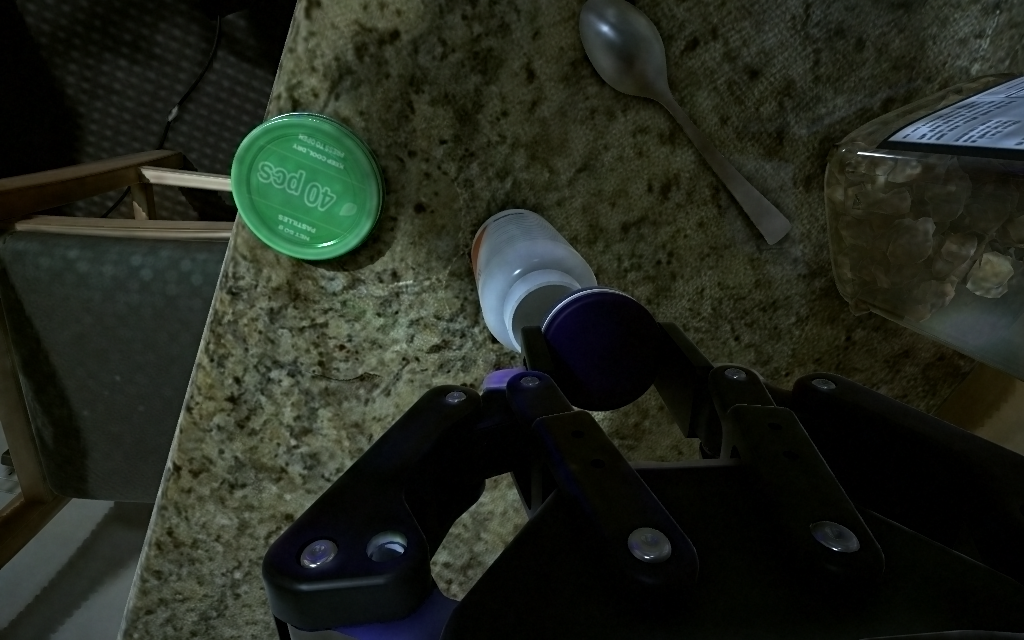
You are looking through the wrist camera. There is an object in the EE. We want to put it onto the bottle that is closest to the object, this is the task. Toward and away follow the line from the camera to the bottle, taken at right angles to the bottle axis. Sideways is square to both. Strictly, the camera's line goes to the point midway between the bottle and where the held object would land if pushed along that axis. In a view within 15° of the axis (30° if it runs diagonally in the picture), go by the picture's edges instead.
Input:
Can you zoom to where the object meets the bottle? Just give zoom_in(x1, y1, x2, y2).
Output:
zoom_in(440, 230, 670, 460)
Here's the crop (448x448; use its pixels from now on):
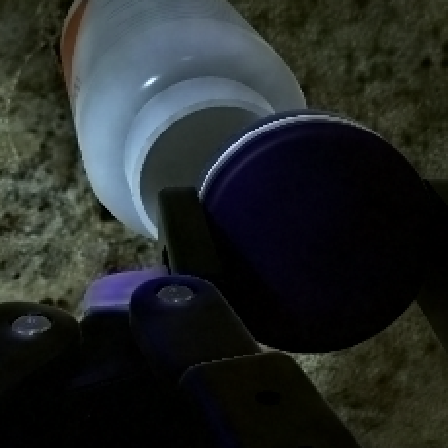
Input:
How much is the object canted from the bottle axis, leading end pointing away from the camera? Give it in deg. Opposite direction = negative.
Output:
11
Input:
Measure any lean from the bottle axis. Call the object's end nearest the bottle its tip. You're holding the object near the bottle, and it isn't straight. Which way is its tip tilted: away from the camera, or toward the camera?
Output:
away
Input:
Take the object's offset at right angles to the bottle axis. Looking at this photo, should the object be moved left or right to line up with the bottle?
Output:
It should be moved left.
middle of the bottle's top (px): [217, 180]
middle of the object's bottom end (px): [300, 219]
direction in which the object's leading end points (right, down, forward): [-0.03, -0.23, 0.97]
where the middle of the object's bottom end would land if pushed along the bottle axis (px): [270, 173]
